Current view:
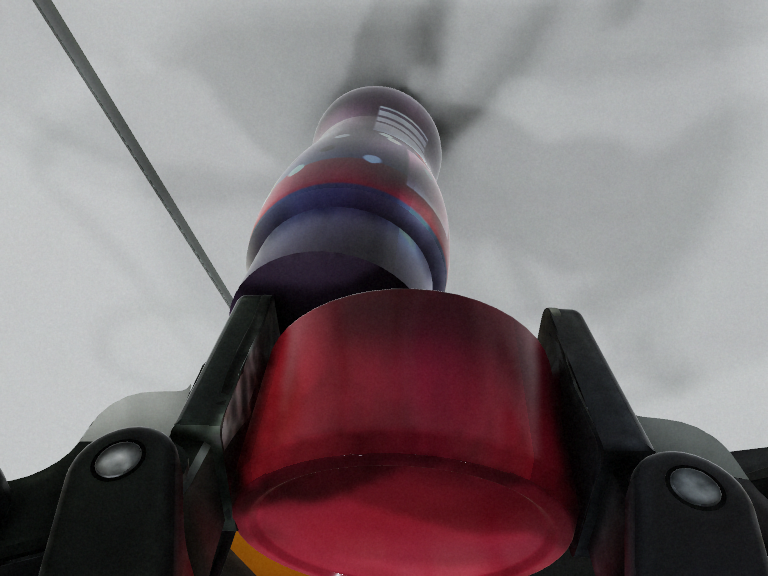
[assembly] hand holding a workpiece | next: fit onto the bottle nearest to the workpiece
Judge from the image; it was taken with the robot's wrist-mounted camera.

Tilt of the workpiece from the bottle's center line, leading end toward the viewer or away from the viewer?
Toward
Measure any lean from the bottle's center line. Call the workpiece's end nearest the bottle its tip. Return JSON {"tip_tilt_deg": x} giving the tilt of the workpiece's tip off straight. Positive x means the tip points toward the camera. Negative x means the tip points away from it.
{"tip_tilt_deg": 8}
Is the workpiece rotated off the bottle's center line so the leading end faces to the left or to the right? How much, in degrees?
2° left
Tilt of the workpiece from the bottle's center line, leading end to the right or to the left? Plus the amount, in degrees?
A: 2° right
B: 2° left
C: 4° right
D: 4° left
B
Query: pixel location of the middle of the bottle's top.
(329, 338)
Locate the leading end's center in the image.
(406, 386)
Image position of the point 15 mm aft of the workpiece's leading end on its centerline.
(401, 461)
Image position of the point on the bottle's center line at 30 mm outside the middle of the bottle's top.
(296, 463)
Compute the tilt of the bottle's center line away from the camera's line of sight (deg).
42
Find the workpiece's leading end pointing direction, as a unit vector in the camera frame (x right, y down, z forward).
[0.08, -0.69, 0.72]
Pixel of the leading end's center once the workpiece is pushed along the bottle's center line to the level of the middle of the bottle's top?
(408, 346)
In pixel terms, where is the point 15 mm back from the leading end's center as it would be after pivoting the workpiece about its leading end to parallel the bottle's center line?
(401, 454)
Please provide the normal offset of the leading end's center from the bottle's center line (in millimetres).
16
